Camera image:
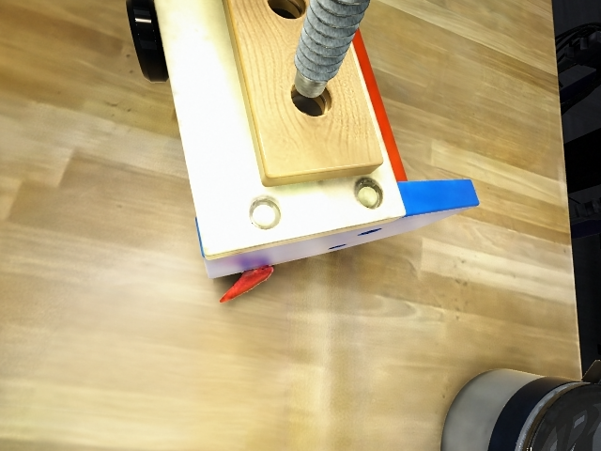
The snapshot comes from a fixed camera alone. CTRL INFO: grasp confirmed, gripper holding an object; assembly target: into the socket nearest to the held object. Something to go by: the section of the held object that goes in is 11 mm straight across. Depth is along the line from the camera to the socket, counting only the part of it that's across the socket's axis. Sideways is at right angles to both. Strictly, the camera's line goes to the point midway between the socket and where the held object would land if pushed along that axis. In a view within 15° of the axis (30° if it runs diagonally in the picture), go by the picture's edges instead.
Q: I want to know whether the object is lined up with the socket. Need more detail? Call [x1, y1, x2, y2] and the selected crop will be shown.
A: [200, 0, 450, 250]
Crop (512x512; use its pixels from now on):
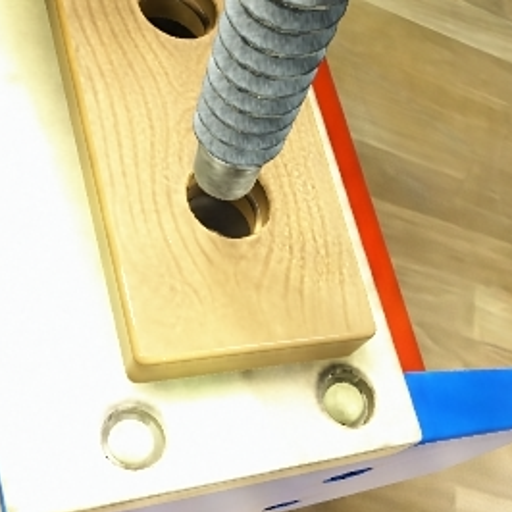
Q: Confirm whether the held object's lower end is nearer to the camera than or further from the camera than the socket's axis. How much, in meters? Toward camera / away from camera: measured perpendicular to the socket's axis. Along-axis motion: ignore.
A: 0.008 m nearer
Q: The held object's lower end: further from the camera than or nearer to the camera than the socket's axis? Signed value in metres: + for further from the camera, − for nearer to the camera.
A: -0.008
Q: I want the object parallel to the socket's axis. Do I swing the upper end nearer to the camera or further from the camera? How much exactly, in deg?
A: 2° nearer
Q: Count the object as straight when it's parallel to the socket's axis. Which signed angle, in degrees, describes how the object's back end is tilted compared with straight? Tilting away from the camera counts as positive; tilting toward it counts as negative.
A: +2°
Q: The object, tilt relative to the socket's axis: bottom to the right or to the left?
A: right
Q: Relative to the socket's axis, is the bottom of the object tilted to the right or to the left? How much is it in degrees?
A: 3° right
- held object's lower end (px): (222, 176)
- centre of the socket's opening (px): (228, 198)
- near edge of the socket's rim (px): (213, 232)
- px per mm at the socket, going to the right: 6.5
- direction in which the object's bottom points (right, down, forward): [-0.23, 0.28, 0.93]
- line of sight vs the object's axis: 44°
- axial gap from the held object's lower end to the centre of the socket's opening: 0.012 m
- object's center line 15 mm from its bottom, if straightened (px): (261, 86)
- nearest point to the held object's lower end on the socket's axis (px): (255, 141)
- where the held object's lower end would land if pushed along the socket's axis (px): (199, 230)
